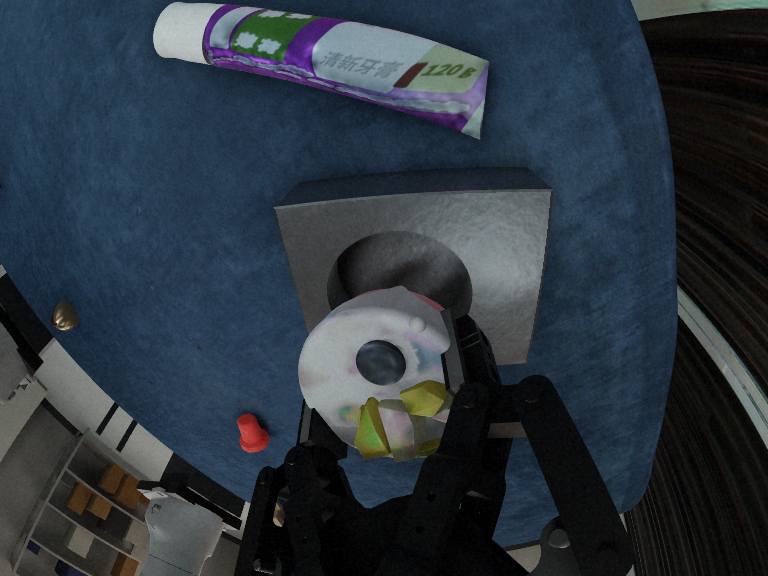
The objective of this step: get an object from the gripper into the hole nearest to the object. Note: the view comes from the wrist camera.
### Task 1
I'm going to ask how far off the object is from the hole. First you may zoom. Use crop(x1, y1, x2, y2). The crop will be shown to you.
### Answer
crop(200, 120, 580, 500)
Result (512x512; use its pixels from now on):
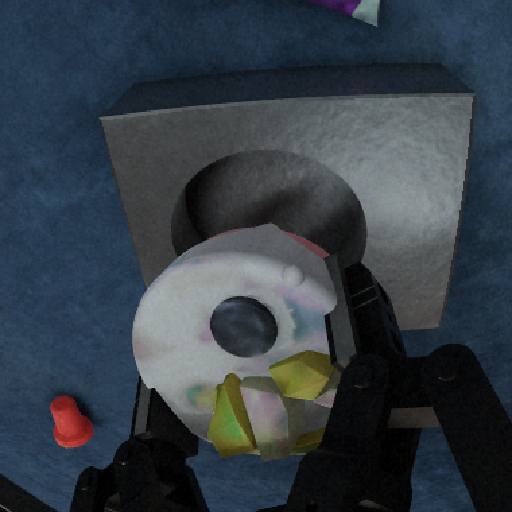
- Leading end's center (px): (264,320)
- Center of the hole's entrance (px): (268,240)
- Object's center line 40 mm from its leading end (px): (230,392)
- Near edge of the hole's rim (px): (275,149)
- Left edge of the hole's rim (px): (171,232)
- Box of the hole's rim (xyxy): [171, 149, 367, 312]
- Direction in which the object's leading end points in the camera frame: [0.25, -0.30, 0.92]
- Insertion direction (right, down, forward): [0.08, -0.55, 0.83]
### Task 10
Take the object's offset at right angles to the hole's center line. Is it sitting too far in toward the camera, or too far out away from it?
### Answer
Too far out away from it
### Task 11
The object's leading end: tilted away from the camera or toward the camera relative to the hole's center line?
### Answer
Away
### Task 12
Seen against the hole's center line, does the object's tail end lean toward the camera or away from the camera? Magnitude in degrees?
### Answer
Toward, 14.4°
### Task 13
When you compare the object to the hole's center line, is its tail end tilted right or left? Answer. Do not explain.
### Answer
Left
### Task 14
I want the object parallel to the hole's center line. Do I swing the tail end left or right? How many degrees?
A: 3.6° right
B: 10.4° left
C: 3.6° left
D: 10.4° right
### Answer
D
